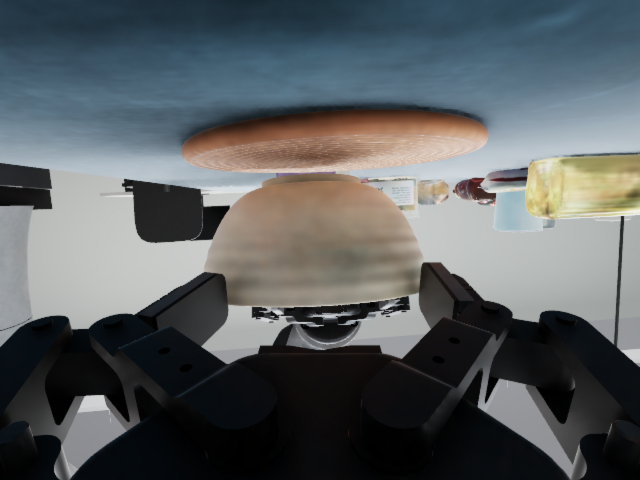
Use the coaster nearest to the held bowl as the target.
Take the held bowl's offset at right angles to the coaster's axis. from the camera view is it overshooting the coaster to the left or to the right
to the left

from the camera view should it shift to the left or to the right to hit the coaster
to the right

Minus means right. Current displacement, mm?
12.2 mm

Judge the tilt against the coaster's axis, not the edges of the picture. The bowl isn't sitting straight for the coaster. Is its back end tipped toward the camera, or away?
Toward

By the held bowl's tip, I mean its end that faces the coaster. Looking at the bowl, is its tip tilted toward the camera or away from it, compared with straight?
away

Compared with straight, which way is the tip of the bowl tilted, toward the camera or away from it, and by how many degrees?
Away from the camera, 7°
